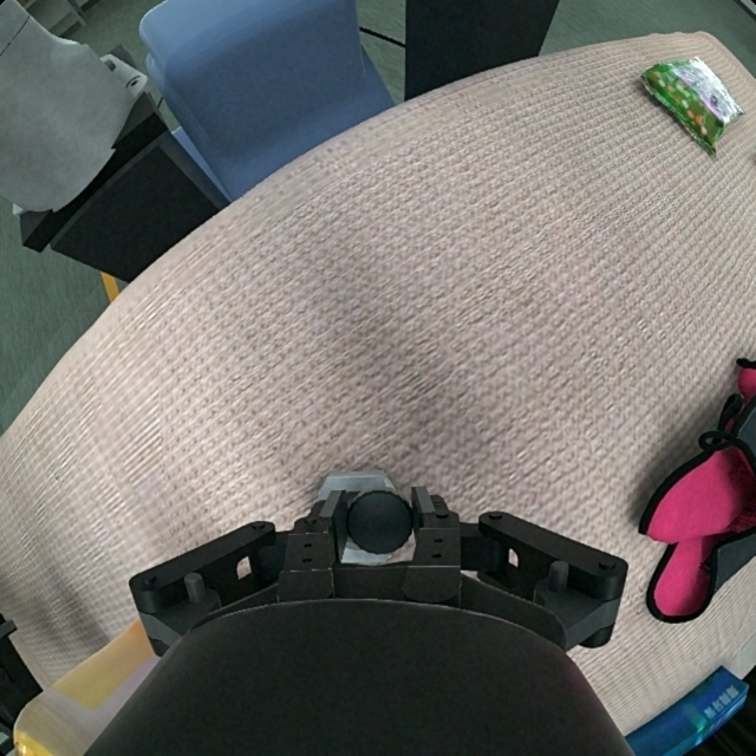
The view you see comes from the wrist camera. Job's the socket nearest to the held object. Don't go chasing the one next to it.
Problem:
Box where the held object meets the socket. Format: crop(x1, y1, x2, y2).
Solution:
crop(300, 400, 510, 610)
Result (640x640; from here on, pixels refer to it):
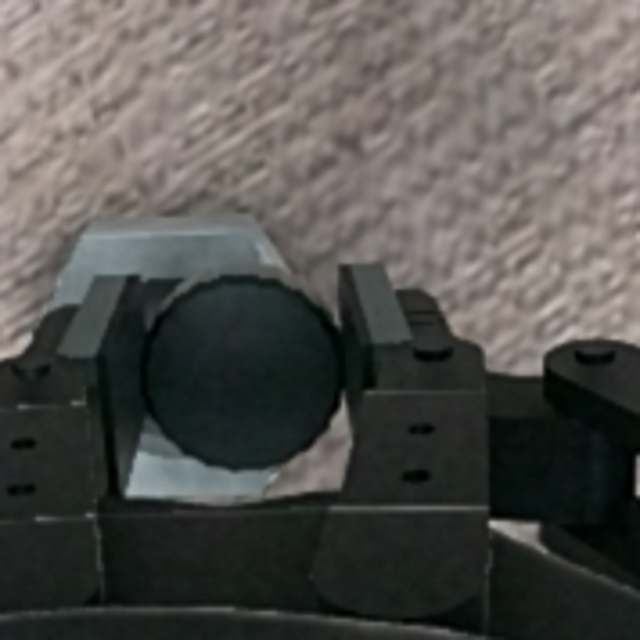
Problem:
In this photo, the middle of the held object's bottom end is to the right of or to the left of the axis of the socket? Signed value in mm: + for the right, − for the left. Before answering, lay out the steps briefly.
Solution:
Leading end at (245, 356), socket at (173, 370)
Gap along the axis ≈ 16.8 mm
Pushed straight in, it lands at (248, 325)
Its miss has a component of 63.8 px to the right
Scale that way ≈ 5.7 px/mm
Offset = 63.8 / 5.7 = 11.2 mm
Answer: 11.2
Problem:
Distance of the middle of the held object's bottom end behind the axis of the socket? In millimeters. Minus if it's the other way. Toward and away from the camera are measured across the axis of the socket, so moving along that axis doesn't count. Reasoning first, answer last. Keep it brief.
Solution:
Leading end at (245, 356), socket at (173, 370)
Gap along the axis ≈ 16.8 mm
Pushed straight in, it lands at (248, 325)
Its miss has a component of 59.8 px toward the viewer
Scale that way ≈ 5.3 px/mm
Offset = 59.8 / 5.3 = 11.3 mm
Answer: -11.3
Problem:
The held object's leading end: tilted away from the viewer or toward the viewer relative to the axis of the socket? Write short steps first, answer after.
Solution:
Leading end at (245, 356)
10 mm back along its center line: (243, 369)
If it were straight, that would be at (242, 377)
The difference has a component of 7.3 px toward the viewer
At about 6.1 px/mm, that's 7.3 / 6.1 = 1.2 mm
Its back end leans asin(1.2 / 10) = 7° that way, so its leading end points away from the viewer
Answer: away
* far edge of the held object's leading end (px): (224, 447)
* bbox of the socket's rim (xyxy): [76, 278, 271, 458]
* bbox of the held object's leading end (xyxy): [146, 260, 343, 449]
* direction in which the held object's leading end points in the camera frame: [0.03, 0.17, 0.99]
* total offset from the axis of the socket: 15.9 mm
